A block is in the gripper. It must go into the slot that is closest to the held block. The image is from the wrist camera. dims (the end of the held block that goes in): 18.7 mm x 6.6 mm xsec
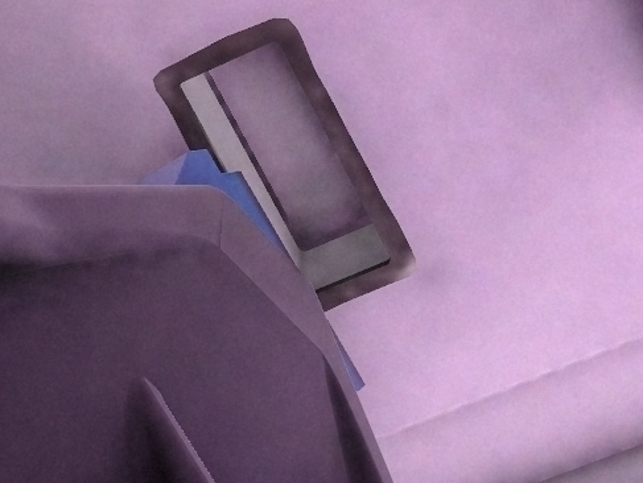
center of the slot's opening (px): (287, 175)
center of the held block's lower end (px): (267, 298)
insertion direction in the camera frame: [0.03, -0.43, 0.90]
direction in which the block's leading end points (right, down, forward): [0.27, -0.07, 0.96]
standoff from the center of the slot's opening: 6.7 mm
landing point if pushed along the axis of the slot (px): (272, 256)
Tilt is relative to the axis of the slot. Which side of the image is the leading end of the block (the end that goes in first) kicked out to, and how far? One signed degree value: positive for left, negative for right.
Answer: -17°
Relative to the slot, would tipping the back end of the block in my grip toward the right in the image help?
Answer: Yes
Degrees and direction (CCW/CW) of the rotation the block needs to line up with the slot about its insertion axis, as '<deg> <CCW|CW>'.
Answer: 9 CW
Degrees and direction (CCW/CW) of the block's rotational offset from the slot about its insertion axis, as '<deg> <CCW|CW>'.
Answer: 9 CCW
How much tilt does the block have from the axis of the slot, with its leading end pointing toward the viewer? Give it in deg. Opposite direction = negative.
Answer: -19
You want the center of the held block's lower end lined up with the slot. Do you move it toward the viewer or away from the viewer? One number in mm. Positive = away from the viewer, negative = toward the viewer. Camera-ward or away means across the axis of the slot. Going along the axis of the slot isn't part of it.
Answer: -7.1
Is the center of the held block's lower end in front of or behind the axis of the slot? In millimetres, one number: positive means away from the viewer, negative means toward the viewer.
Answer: 7.1
